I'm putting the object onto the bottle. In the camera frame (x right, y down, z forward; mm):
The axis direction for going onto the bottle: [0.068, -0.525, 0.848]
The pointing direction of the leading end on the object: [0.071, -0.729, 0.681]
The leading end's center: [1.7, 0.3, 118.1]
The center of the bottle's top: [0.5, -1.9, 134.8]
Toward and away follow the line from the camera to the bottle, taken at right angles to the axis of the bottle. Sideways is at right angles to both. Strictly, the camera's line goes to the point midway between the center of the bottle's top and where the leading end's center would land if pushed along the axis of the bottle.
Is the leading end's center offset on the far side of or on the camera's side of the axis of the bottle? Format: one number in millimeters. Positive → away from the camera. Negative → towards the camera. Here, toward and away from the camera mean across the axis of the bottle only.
-7
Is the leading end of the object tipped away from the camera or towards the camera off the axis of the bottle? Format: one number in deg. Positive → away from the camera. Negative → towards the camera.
-15
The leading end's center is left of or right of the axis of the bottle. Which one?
right
